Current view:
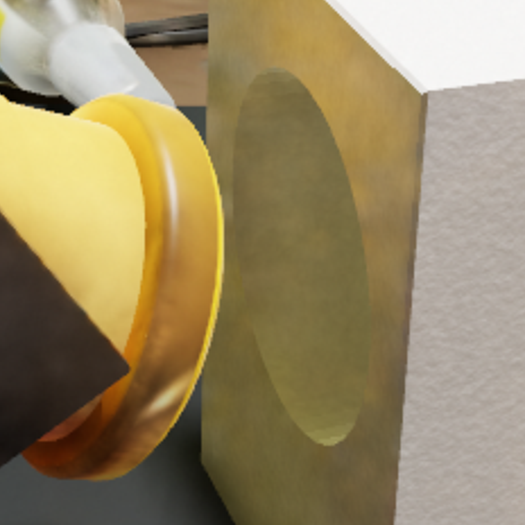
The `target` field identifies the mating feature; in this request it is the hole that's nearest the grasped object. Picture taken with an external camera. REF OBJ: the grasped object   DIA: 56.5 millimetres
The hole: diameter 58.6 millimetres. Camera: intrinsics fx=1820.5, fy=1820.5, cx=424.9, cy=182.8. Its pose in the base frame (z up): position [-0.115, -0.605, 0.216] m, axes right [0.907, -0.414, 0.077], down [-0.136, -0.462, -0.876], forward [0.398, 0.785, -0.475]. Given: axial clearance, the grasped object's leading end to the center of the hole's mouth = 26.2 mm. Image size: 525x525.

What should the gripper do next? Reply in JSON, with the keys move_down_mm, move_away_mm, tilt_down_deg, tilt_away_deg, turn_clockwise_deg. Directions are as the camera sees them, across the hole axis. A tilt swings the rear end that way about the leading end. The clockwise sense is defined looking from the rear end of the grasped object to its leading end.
{"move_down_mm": -1.2, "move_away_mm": 0.1, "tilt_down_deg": 17, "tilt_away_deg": 15, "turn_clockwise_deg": 0}
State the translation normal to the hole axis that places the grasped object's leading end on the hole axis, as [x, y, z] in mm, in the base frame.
[0.0, 0.8, 1.0]
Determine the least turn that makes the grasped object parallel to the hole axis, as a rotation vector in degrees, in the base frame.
[0, -22, -3]
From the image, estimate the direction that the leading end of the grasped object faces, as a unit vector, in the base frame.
[0.93, 0.04, -0.38]
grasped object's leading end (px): (131, 291)
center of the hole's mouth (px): (295, 256)
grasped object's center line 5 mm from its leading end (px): (101, 286)
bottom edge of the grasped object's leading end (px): (111, 479)
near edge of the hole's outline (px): (363, 244)
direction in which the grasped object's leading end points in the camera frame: [0.79, 0.18, 0.58]
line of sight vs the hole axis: 71°
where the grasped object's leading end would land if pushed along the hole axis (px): (296, 264)
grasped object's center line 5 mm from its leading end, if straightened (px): (99, 296)
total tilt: 22°
